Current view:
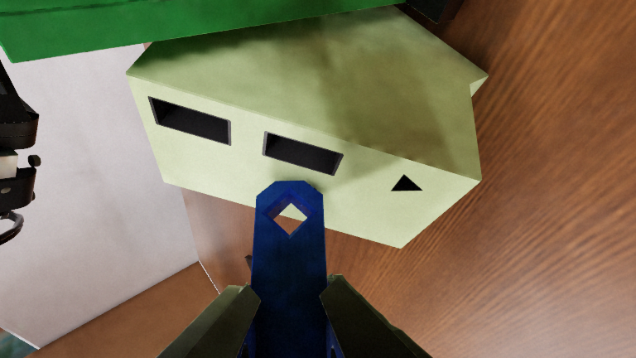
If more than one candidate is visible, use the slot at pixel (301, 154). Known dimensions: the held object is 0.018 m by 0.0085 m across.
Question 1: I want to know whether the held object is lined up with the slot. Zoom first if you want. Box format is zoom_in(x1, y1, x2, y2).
zoom_in(160, 68, 450, 358)
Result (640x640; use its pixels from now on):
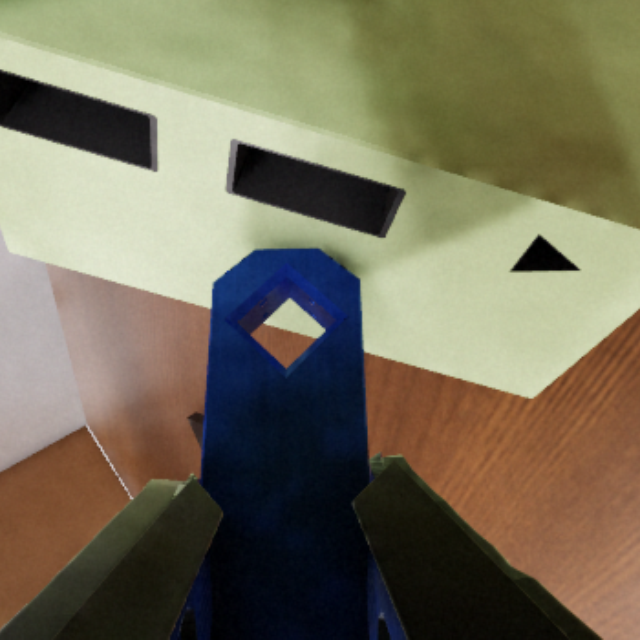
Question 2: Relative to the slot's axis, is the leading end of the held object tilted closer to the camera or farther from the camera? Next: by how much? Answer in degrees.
4 deg closer
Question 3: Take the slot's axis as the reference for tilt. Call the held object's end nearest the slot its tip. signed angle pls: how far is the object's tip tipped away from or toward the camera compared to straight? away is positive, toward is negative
-4°
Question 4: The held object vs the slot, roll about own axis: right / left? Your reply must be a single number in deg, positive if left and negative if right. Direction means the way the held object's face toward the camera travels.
10
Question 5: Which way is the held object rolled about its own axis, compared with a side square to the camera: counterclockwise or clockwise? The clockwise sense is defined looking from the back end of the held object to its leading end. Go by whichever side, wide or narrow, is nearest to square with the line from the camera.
Counterclockwise
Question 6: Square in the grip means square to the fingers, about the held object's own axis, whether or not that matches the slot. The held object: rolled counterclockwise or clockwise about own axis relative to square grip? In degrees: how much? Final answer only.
2 deg counterclockwise
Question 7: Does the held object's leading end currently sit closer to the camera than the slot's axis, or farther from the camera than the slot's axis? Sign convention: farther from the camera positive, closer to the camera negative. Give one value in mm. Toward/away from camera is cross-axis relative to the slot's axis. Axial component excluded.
13.0
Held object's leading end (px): [288, 262]
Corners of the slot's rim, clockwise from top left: [237, 142], [399, 190], [379, 235], [231, 192]
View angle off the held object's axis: 63 deg
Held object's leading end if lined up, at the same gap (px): [307, 205]
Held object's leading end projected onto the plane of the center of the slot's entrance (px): [292, 249]
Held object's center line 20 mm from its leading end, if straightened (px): [246, 405]
